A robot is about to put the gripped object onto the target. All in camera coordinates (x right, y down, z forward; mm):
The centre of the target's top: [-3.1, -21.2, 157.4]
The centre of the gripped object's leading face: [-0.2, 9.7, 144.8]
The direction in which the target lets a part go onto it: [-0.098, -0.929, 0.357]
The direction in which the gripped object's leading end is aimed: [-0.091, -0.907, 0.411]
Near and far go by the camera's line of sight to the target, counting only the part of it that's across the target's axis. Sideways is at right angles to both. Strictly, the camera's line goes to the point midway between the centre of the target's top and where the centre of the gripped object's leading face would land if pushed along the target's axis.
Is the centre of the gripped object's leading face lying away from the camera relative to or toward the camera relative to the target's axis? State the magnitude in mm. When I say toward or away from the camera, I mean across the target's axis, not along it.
toward, 1 mm
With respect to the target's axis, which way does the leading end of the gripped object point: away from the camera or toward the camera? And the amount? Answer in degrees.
away, 3.4 deg
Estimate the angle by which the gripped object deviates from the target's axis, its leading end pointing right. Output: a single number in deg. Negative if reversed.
+0.2
